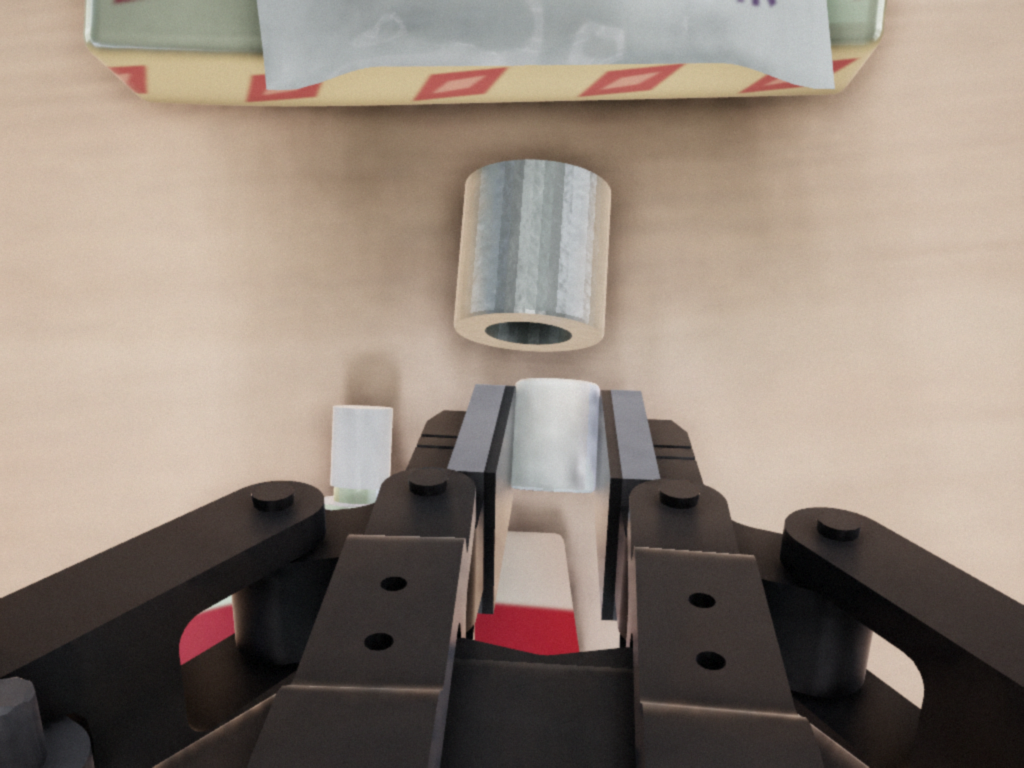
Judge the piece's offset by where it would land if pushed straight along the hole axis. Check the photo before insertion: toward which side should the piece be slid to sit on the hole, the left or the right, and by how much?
The left, 5.6 mm

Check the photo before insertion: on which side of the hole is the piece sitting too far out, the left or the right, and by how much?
The right, 5.6 mm

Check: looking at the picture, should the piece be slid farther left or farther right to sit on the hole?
Farther left

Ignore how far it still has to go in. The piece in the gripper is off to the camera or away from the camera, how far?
To the camera, 3.0 mm.

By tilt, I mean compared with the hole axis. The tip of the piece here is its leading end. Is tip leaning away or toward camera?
toward

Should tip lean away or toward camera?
away

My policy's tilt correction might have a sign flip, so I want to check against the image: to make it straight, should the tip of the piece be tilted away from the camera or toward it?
The tip should be tilted away from the camera.
